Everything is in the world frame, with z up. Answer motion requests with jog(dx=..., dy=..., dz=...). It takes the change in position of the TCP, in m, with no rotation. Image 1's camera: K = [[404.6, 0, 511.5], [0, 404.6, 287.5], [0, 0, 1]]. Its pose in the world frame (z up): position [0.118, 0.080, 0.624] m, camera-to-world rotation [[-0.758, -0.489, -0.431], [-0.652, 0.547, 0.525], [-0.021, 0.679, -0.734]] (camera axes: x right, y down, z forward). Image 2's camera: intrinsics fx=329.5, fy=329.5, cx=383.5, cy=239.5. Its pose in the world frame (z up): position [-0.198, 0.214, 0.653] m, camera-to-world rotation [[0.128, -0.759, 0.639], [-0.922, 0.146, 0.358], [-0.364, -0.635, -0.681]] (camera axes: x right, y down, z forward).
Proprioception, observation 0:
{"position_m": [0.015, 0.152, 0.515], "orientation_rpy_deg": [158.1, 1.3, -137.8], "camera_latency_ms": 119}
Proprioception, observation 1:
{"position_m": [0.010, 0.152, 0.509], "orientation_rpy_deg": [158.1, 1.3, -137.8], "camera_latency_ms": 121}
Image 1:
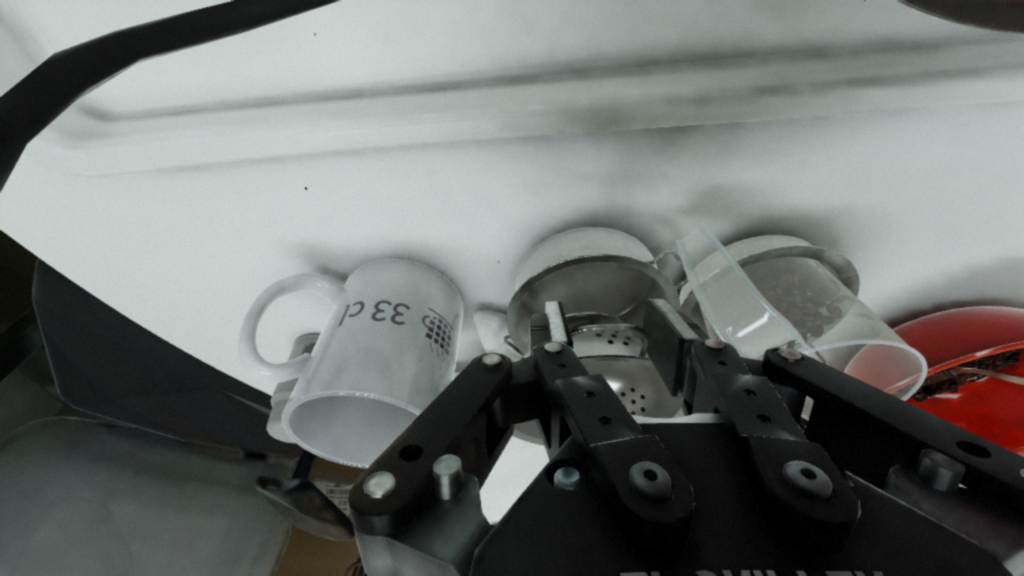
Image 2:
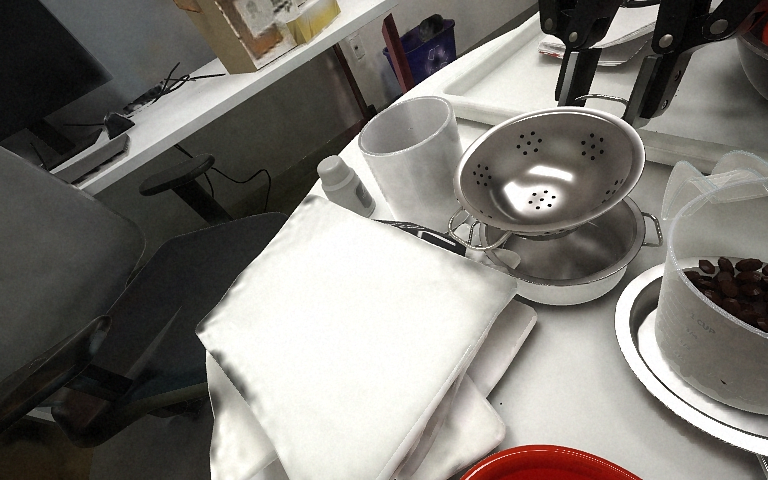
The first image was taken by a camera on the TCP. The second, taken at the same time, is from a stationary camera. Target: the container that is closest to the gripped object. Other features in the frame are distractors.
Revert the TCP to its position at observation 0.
jog(dx=0.005, dy=0.000, dz=0.006)
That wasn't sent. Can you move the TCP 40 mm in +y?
jog(dx=0.000, dy=0.040, dz=0.000)
